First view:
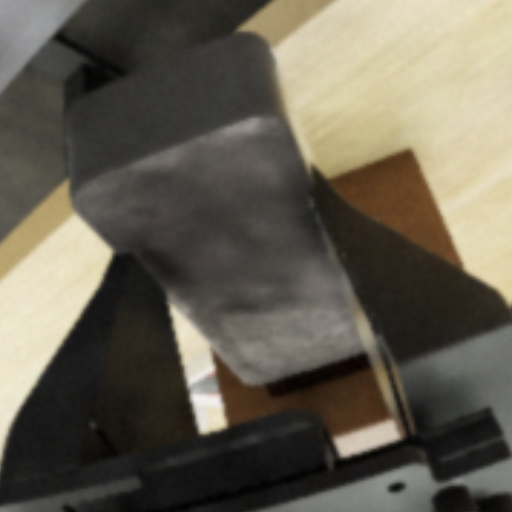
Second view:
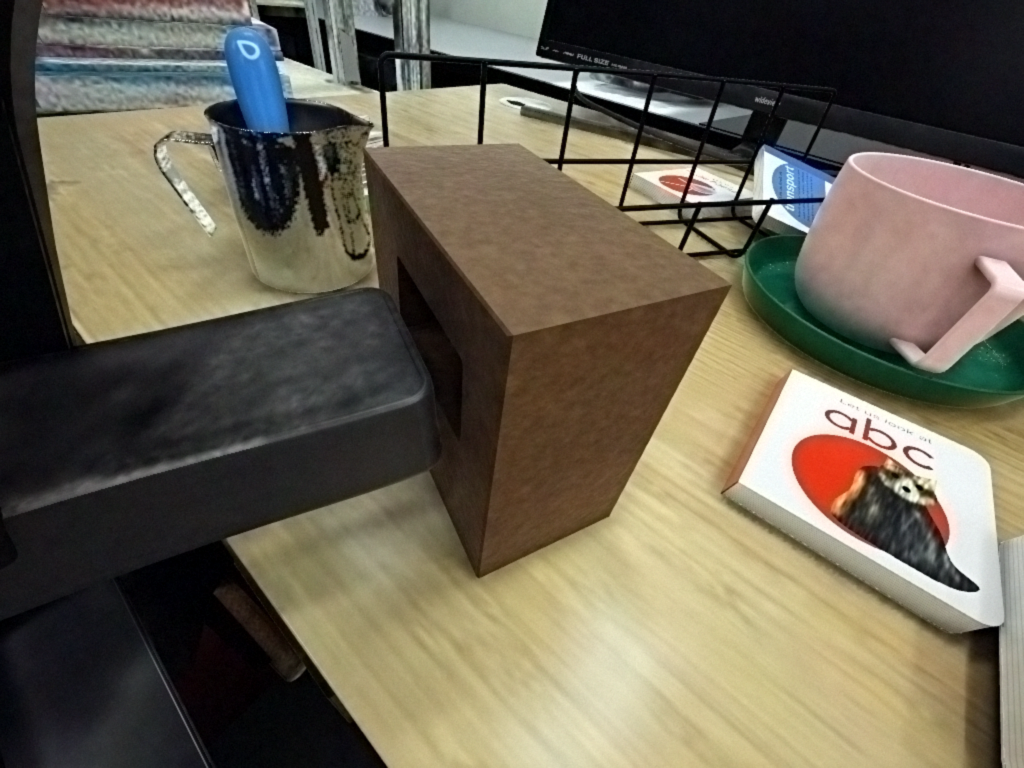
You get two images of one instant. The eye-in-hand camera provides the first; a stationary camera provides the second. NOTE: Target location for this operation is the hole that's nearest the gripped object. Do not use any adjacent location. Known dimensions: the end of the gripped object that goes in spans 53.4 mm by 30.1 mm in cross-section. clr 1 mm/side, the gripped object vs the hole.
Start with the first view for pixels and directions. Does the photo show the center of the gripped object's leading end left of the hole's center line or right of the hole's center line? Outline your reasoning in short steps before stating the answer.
Leading end at [307, 333], hole at [328, 340]
Gap along the axis ≈ 4.6 mm
Pushed straight in, it lands at [310, 337]
Its miss has a component of 18.0 px left
Scale that way ≈ 2.59 px/mm
Offset = 18.0 / 2.59 = 6.9 mm
Answer: left
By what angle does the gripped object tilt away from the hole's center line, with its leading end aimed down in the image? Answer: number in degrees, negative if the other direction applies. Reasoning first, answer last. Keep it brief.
Leading end at [307, 333]
50 mm back along its center line: [266, 272]
If it were straight, that would be at [263, 282]
The difference has a component of 10.4 px up in the image
At about 3.01 px/mm, that's 10.4 / 3.01 = 3.5 mm
Its rear end leans asin(3.5 / 50) = 4° that way, so its leading end points down in the image
Answer: 4
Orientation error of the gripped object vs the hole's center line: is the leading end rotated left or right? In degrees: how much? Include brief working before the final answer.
Leading end at [307, 333]
50 mm back along its center line: [266, 272]
If it were straight, that would be at [263, 282]
The difference has a component of 3.0 px right
At about 3.13 px/mm, that's 3.0 / 3.13 = 1.0 mm
Its rear end leans asin(1.0 / 50) = 1° that way, so its leading end points left
Answer: left, 1 degree
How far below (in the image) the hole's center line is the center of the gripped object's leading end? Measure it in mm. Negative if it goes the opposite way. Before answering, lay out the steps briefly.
Leading end at [307, 333], hole at [328, 340]
Gap along the axis ≈ 4.6 mm
Pushed straight in, it lands at [310, 337]
Its miss has a component of 4.4 px up in the image
Scale that way ≈ 2.51 px/mm
Offset = 4.4 / 2.51 = 1.8 mm
Answer: -1.8
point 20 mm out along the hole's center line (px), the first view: [314, 323]
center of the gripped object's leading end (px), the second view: [418, 368]
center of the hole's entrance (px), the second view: [425, 342]
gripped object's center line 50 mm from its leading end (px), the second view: [224, 419]
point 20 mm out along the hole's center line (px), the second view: [357, 358]
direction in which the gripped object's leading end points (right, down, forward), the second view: [0.90, -0.27, 0.34]
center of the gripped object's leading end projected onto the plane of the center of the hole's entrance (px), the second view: [433, 364]
